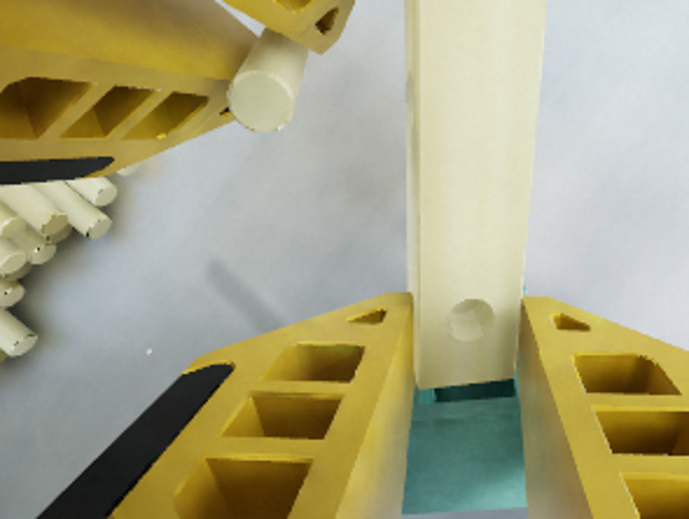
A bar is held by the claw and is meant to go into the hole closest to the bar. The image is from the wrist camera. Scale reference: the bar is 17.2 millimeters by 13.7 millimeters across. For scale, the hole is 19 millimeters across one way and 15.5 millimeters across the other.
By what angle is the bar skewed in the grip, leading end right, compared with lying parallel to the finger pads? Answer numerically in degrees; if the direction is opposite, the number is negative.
-1

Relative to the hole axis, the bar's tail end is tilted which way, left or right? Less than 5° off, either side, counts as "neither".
Right

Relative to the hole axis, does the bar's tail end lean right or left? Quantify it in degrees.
Right, 9°

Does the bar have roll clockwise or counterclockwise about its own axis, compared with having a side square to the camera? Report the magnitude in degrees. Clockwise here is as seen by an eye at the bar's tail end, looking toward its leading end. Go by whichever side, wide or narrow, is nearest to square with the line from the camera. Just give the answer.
Counterclockwise, 13°

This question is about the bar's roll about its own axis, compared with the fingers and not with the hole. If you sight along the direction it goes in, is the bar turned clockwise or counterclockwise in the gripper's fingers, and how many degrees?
Counterclockwise, 13 degrees

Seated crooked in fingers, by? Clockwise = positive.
-13°

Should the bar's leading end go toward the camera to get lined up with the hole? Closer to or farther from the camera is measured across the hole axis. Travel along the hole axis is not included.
No

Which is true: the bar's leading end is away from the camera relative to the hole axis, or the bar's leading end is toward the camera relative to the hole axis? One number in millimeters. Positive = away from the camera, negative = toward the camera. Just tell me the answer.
-8.7

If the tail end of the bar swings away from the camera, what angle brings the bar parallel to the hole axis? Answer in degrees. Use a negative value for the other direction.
-1

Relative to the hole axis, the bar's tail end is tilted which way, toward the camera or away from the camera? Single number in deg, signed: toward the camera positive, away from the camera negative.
-1

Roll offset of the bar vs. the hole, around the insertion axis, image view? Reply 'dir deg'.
ccw 13

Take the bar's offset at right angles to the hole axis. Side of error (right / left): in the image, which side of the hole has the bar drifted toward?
Left

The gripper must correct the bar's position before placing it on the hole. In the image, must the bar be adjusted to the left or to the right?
To the right
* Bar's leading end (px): (459, 360)
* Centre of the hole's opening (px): (467, 372)
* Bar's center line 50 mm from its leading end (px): (468, 85)
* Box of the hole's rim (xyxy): [418, 344, 516, 404]
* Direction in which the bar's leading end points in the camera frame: [-0.02, 0.91, 0.41]

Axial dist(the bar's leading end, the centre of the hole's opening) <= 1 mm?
No
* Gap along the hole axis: 10.9 mm
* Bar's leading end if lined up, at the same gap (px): (460, 330)
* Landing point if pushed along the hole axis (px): (466, 404)
